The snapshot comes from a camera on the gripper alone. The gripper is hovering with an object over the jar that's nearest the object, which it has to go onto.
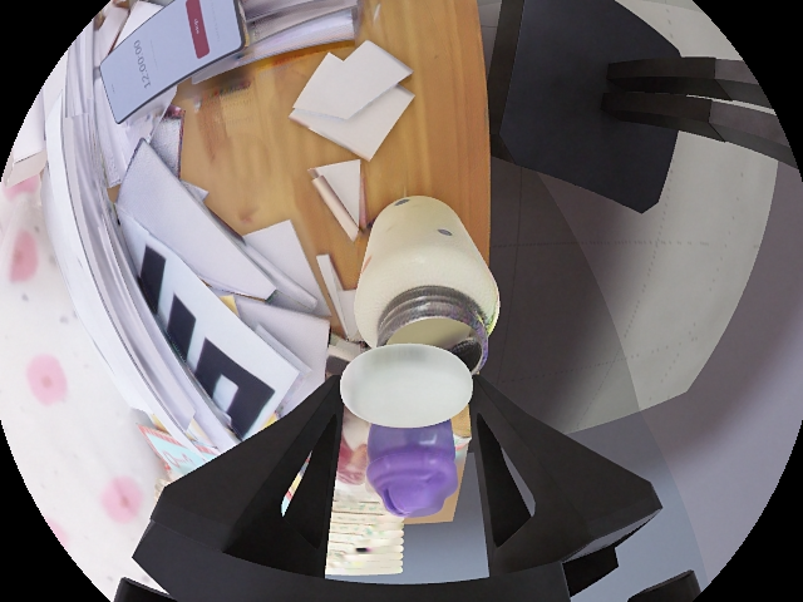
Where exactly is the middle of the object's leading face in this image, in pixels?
(406, 375)
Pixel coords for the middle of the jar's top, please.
(433, 358)
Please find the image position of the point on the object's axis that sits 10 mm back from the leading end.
(406, 397)
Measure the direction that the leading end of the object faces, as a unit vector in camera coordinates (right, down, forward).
[0.00, -0.70, 0.72]
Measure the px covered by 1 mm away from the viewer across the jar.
1.6
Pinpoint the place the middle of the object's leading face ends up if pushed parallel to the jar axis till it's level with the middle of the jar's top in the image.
(405, 358)
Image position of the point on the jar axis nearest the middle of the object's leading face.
(436, 374)
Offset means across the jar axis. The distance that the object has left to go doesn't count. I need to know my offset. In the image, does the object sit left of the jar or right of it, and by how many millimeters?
Left of it, 12 mm
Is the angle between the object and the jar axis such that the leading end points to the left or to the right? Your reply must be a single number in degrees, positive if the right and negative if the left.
1
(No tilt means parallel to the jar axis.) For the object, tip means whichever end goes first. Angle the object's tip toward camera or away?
away
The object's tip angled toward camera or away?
toward
